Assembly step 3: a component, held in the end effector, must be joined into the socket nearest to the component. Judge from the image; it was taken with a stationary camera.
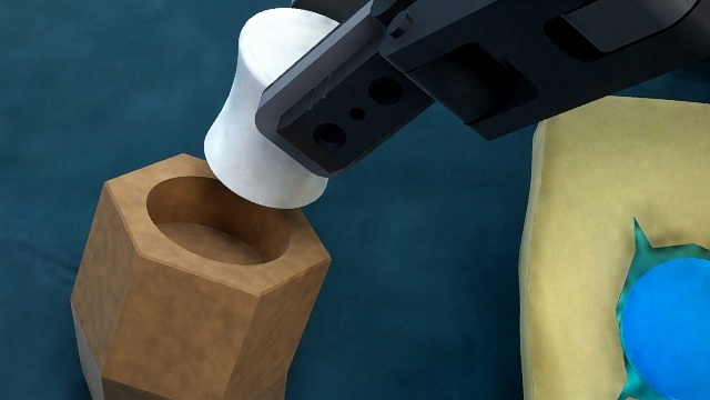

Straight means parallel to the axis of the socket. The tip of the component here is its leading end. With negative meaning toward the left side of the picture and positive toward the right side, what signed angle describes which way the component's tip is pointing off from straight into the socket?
-4°
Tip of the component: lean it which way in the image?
Right
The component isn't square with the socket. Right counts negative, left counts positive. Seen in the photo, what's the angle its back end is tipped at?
-4°
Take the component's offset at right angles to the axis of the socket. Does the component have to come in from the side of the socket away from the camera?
Yes
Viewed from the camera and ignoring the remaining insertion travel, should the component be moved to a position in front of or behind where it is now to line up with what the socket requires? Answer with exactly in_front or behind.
in_front
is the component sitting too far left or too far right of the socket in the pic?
too far right
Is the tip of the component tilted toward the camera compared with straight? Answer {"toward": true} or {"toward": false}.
{"toward": false}
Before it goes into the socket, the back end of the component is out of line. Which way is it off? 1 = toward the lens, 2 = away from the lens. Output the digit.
1
